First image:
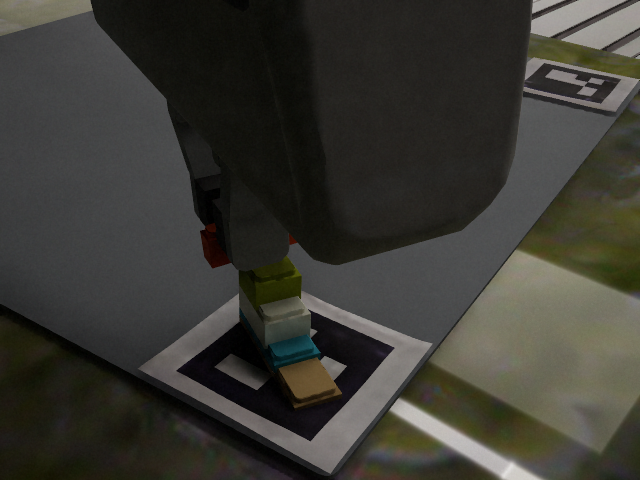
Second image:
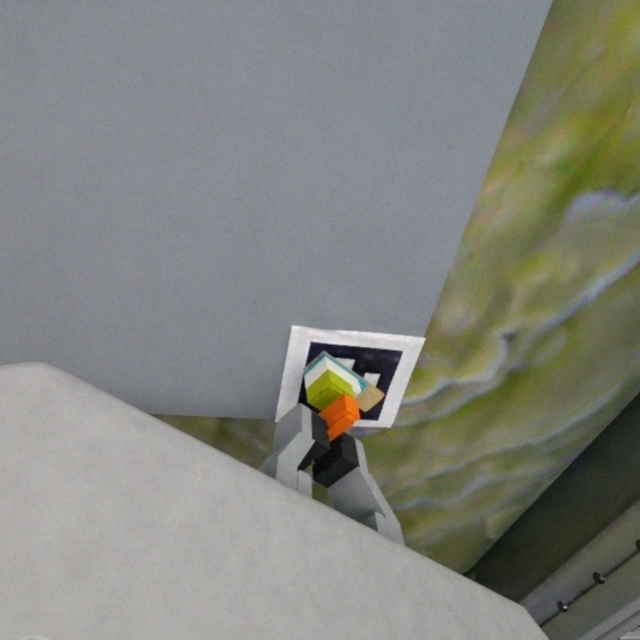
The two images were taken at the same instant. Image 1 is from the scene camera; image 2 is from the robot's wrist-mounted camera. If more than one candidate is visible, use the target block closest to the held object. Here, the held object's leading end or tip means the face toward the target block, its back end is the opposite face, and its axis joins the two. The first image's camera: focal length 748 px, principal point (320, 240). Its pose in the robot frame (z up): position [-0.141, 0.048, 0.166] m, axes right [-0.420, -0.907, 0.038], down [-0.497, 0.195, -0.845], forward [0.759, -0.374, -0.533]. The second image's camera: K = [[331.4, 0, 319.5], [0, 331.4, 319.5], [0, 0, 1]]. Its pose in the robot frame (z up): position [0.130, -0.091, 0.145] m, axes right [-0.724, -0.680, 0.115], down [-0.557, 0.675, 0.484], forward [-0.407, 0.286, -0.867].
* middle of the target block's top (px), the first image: (269, 262)
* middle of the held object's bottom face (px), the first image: (256, 248)
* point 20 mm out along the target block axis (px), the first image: (269, 208)
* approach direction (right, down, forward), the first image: [-0.04, 0.85, 0.53]
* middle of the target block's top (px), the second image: (331, 402)
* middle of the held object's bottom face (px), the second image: (325, 416)
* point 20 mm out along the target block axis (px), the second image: (339, 437)
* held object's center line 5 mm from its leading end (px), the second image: (326, 425)
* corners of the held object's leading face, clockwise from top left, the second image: (296, 431), (344, 392), (357, 401), (309, 439)
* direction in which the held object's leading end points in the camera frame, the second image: [-0.02, -0.51, 0.86]
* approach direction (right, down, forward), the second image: [-0.12, -0.48, 0.87]
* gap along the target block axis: 5.9 mm
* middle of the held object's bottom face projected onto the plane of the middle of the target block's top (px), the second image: (324, 407)
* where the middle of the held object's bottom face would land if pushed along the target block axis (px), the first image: (256, 263)
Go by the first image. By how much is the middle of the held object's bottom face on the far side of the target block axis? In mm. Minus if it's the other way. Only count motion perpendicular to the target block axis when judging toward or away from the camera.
-0.7
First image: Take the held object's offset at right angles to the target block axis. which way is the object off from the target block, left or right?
left
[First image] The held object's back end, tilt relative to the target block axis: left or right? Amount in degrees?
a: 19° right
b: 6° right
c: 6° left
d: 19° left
c
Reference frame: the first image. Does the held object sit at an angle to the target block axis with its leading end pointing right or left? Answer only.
right
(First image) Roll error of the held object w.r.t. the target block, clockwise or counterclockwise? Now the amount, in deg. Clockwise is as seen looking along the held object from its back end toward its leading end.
1° counterclockwise
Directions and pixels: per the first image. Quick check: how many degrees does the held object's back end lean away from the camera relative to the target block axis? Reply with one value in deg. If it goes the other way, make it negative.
1
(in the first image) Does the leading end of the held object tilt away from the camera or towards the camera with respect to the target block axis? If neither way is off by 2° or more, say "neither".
neither
